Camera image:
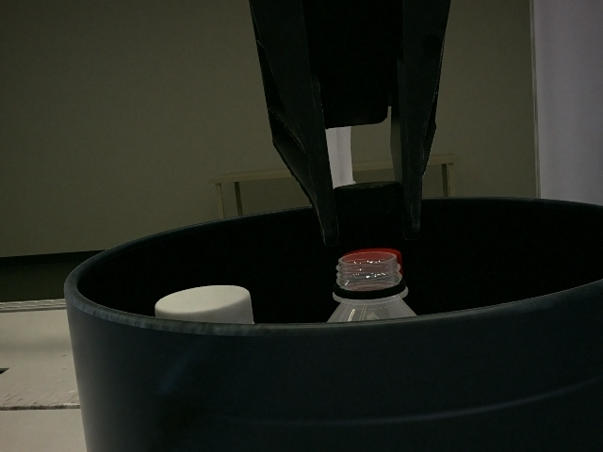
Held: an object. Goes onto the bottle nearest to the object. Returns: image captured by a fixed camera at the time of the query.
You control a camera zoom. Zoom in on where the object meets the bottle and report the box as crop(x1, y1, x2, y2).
crop(310, 180, 440, 310)
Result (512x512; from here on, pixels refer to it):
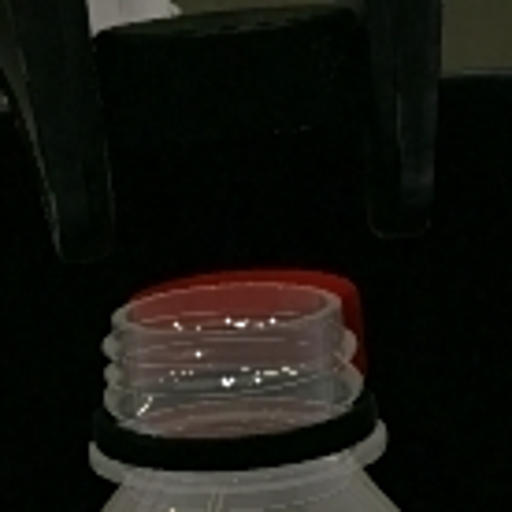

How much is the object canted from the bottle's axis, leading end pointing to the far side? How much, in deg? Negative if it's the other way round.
-1.5

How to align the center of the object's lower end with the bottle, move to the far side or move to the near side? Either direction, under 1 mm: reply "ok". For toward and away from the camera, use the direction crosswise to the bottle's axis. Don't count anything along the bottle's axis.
near side
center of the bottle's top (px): [225, 307]
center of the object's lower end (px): [231, 121]
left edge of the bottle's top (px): [110, 315]
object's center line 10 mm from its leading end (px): [223, 32]
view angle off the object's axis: 83.4 deg
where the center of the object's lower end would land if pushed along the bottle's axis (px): [244, 282]
